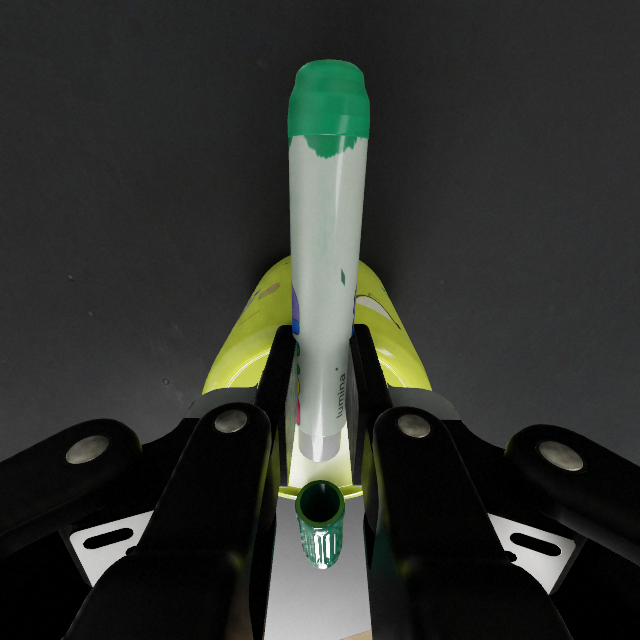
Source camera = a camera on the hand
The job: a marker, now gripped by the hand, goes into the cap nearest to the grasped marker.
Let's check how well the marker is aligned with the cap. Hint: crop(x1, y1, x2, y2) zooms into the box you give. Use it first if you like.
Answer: crop(190, 330, 480, 620)
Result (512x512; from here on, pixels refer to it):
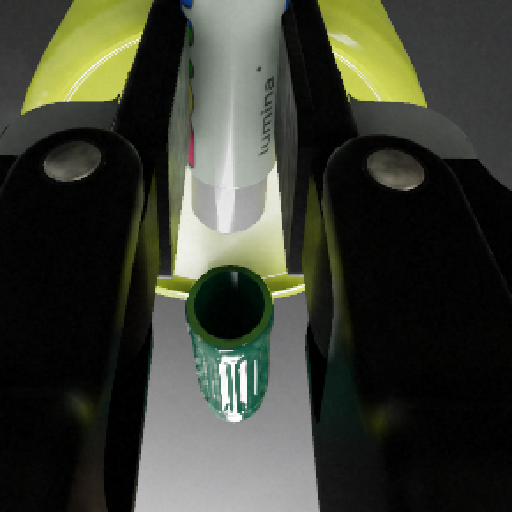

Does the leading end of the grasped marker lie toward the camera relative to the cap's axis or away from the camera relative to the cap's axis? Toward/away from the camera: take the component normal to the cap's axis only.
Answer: Toward

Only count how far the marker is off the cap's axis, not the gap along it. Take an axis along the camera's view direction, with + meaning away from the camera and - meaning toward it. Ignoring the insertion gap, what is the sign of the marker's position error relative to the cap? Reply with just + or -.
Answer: -

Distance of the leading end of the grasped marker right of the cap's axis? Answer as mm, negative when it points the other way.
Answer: 0.4

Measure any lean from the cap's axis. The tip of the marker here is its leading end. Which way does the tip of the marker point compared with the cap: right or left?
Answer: Left

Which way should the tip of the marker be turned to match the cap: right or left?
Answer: Right

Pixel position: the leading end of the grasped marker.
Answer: (227, 230)

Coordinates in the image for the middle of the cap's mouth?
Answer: (229, 303)

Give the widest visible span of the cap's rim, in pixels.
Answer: 71 px

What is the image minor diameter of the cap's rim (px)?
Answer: 67 px

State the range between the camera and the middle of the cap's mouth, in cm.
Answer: 13.4 cm

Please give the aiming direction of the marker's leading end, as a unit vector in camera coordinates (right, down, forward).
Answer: [-0.02, 0.90, 0.43]

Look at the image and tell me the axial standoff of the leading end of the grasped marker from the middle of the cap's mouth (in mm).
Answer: 23.9 mm

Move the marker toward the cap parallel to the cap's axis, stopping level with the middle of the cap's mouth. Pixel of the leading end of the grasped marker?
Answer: (232, 311)

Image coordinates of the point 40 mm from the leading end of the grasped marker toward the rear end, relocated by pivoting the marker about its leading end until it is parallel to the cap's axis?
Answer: (216, 51)

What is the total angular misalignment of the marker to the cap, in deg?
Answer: 3 degrees
